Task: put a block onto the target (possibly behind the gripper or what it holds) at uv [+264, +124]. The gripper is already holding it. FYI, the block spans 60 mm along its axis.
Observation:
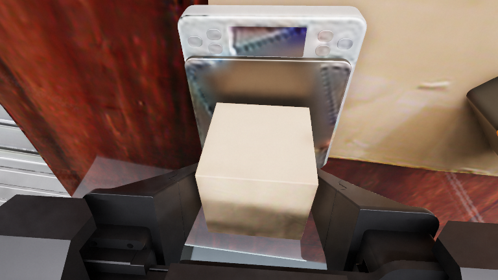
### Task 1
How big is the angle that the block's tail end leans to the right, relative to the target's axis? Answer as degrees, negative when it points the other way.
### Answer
-1.1
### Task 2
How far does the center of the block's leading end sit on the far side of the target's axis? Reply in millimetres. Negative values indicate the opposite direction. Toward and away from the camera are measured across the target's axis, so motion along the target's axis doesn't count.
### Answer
7
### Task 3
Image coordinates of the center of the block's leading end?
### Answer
[260, 138]
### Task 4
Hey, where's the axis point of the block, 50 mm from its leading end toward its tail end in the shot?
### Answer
[256, 197]
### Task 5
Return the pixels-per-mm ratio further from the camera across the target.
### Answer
1.0
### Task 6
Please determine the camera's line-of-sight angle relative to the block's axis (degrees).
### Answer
44.1 degrees
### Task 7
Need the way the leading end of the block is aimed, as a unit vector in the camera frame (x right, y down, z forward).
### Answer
[0.09, -0.70, 0.71]
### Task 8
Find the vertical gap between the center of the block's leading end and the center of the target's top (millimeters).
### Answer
7 mm
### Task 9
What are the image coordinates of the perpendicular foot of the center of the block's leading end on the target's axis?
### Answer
[264, 130]
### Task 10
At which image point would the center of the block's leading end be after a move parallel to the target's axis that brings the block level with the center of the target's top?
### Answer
[261, 131]
